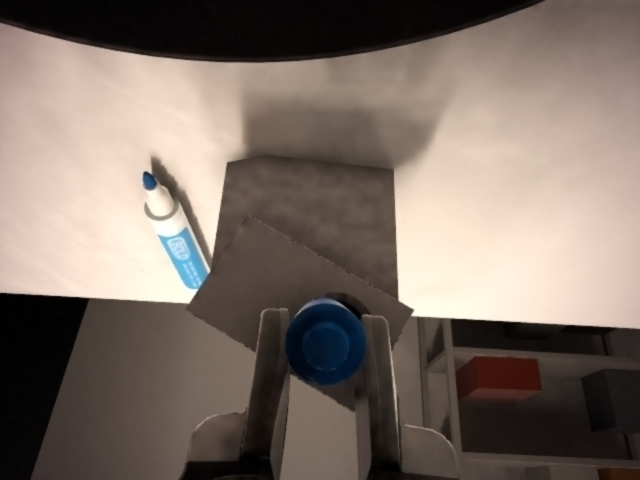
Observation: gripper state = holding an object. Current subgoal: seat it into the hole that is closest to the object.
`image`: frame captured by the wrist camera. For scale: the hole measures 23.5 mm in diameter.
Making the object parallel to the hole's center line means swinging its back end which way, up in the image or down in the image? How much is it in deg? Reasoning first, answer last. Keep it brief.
Leading end at (323, 327)
20 mm back along its center line: (325, 341)
If it were straight, that would be at (326, 320)
The difference has a component of 20.8 px down in the image
At about 4.24 px/mm, that's 20.8 / 4.24 = 4.9 mm
Its back end leans asin(4.9 / 20) = 14° that way, so its leading end points up in the image
Final answer: 14 deg up
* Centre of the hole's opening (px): (336, 330)
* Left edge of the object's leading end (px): (293, 327)
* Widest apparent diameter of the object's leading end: 60 px
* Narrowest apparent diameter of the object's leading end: 59 px
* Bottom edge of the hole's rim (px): (336, 369)
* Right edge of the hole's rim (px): (374, 330)
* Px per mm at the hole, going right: 3.2
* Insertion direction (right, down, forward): [-0.02, 0.26, 0.97]

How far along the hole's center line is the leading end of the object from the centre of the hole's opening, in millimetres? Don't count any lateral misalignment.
Unclear when looking along the axis: probably 0 to 17 mm. A look from the side would help.
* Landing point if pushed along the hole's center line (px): (322, 332)
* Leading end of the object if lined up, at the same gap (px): (338, 325)
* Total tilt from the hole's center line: 14 deg
